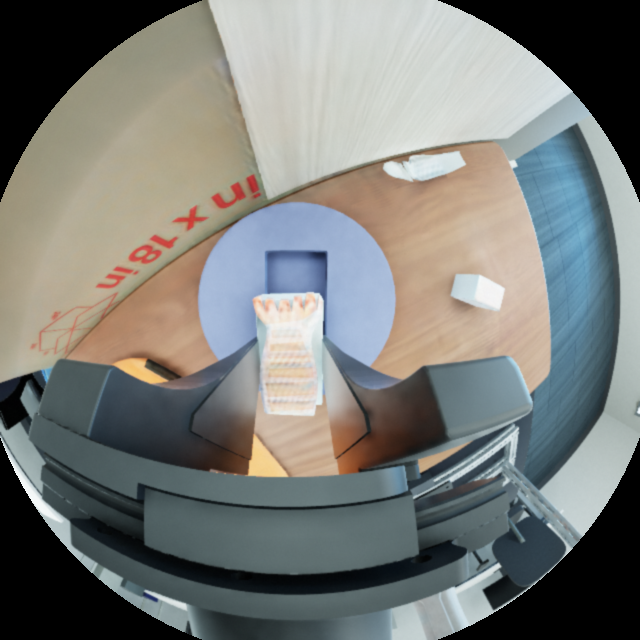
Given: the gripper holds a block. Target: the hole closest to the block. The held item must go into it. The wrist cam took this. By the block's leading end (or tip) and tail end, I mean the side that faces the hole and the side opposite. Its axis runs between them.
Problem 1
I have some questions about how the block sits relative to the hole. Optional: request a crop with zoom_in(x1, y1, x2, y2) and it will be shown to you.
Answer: zoom_in(140, 220, 410, 490)
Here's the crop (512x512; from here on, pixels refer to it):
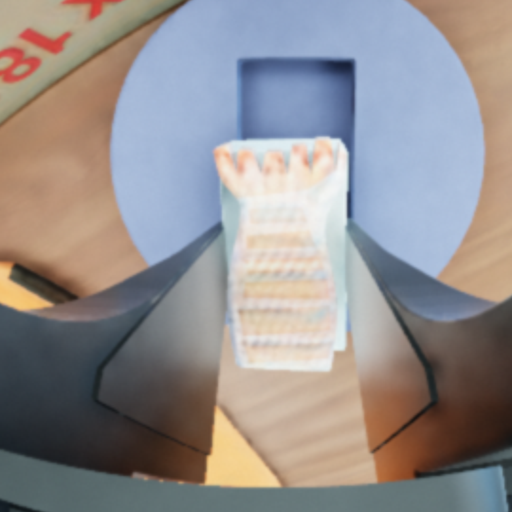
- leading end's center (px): (287, 236)
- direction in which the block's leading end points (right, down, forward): [-0.08, -0.25, 0.96]
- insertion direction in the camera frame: [-0.08, -0.18, 0.98]
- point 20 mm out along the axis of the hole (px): (294, 169)
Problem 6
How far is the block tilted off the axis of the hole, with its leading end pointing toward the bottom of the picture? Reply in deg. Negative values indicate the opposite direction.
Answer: -4.0
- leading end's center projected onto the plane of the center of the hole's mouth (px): (288, 233)
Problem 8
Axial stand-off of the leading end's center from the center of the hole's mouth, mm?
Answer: Hard to tell from nearly end-on: about 0 to 13 mm. A side view would settle it.
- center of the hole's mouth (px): (295, 161)
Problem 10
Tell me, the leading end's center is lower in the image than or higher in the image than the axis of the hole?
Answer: lower
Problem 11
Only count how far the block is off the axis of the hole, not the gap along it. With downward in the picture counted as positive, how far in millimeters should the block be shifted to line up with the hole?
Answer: -25 mm
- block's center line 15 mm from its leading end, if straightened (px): (286, 249)
